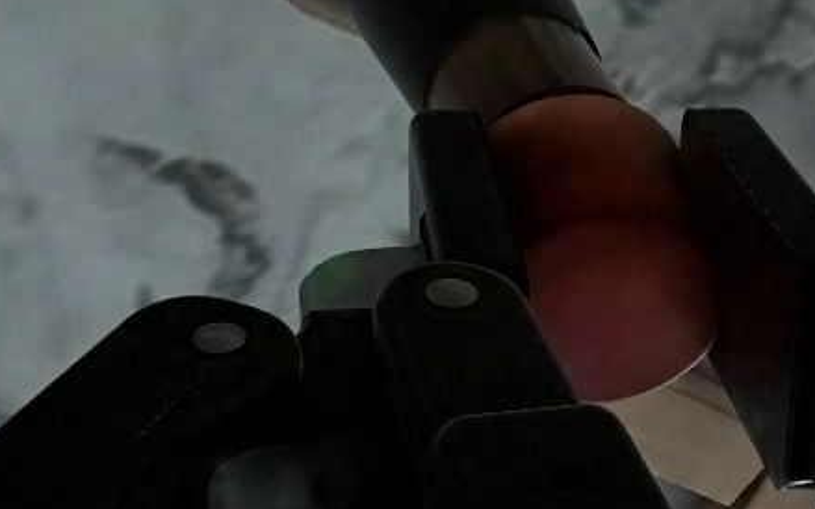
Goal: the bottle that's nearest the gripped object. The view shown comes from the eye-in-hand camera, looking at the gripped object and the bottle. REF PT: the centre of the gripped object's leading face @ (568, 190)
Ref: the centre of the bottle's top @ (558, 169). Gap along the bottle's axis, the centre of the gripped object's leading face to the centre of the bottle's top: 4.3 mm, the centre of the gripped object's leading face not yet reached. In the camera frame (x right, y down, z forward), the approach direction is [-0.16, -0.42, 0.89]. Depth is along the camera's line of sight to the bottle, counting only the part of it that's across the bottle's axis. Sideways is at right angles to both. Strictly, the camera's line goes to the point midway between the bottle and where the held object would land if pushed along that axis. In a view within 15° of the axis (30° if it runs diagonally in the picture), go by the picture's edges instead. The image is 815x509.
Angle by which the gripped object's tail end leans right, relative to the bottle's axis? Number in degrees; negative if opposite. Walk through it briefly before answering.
Leading end at (568, 190)
10 mm back along its center line: (584, 249)
If it were straight, that would be at (600, 244)
The difference has a component of 16.9 px left
At about 9.8 px/mm, that's 16.9 / 9.8 = 1.7 mm
Its tail end leans asin(1.7 / 10) = 10° that way, so its leading end points right
So: -10
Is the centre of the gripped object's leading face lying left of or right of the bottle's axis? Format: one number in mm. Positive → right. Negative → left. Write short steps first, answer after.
Leading end at (568, 190), bottle at (558, 169)
Gap along the axis ≈ 4.3 mm
Pushed straight on, it lands at (555, 168)
Its miss has a component of 2.4 px left
Scale that way ≈ 9.07 px/mm
Offset = 2.4 / 9.07 = 0.3 mm
So: -0.3
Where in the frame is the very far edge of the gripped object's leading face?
(615, 270)
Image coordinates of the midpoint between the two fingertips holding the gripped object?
(570, 192)
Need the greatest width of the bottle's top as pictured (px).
192 px
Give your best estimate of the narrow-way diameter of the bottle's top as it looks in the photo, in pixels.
153 px
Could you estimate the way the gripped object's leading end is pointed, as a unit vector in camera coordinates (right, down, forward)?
[0.01, -0.47, 0.88]
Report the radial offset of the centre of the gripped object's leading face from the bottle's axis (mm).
0.4 mm
